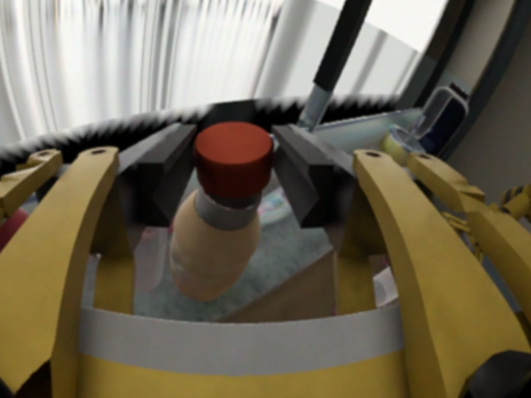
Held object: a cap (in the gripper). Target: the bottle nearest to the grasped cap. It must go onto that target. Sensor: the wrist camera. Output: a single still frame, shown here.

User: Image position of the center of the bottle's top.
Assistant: (232, 185)
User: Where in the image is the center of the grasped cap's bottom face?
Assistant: (234, 171)
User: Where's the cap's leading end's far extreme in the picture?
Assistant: (241, 150)
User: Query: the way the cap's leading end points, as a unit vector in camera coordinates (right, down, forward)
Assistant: [0.03, 0.76, 0.65]
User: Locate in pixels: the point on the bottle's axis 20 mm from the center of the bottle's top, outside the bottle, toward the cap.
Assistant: (241, 158)
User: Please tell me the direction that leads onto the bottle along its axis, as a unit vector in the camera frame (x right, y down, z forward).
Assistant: [-0.21, 0.69, 0.69]
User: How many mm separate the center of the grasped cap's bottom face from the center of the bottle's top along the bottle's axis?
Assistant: 6.3 mm
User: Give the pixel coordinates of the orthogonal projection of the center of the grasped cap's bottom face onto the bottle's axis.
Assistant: (235, 177)
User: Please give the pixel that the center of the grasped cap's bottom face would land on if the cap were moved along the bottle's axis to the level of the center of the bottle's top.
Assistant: (231, 179)
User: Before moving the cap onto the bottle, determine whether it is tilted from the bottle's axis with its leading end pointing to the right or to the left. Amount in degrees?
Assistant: Right, 14.6°
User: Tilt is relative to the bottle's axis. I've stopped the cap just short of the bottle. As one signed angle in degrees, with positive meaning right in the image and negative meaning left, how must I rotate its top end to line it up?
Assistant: 14.6°
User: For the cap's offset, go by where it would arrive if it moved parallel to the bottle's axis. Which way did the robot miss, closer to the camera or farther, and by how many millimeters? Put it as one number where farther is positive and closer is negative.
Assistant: +3.8 mm
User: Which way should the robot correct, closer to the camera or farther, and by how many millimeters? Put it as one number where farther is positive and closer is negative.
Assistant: -3.8 mm
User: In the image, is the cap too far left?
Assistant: Yes
